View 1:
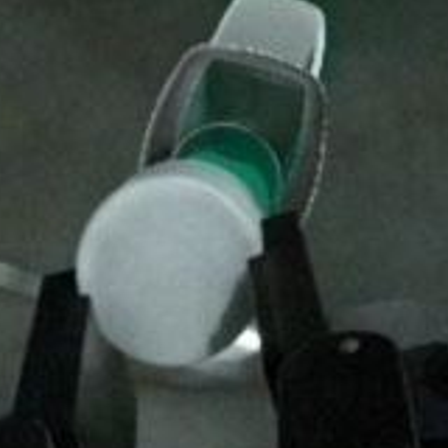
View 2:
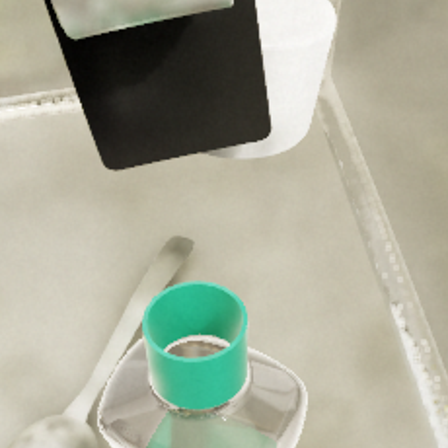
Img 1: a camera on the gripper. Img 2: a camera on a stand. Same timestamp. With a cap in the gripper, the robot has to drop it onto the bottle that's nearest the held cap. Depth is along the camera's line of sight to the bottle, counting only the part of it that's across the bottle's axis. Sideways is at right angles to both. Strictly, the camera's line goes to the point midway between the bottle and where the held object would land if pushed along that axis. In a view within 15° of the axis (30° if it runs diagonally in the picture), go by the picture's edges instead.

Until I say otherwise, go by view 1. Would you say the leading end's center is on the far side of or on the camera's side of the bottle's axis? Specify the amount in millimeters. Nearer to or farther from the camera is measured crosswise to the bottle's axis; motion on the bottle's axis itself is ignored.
Camera's side, 7.0 mm
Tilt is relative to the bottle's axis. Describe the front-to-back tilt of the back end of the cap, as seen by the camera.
Leaning toward the camera
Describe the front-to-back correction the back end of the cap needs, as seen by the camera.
Leaning away from the camera
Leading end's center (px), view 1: x=185, y=246
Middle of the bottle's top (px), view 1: x=216, y=202
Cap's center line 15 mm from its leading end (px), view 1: x=171, y=266
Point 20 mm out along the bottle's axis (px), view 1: x=203, y=237
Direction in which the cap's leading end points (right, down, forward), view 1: [0.08, 0.04, 1.00]
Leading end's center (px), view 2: x=230, y=108
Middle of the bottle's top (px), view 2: x=194, y=319
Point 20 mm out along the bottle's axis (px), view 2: x=189, y=243
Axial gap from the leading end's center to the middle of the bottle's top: 48.3 mm
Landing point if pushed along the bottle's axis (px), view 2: x=232, y=325
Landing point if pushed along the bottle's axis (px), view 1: x=219, y=161
